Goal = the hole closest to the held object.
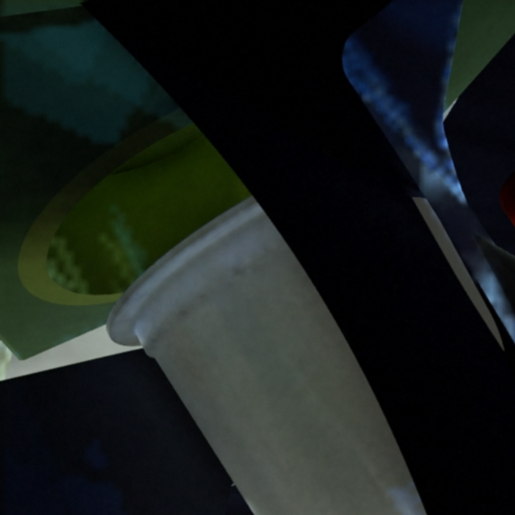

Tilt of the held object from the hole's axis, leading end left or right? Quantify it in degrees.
0°
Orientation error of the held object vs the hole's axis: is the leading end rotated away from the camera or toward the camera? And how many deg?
0°
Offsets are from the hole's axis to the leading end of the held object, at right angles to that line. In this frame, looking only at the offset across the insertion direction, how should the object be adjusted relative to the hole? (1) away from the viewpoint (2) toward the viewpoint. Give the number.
1
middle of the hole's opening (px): (211, 212)
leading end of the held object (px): (277, 254)
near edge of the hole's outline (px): (159, 139)
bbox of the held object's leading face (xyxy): [106, 137, 431, 341]
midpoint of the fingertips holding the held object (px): (320, 300)
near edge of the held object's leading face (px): (253, 193)
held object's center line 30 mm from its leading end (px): (385, 441)
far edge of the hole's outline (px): (238, 248)
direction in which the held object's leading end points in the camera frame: [-0.49, -0.85, 0.16]
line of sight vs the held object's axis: 76°
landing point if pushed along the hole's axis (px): (233, 181)
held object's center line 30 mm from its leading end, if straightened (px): (387, 440)
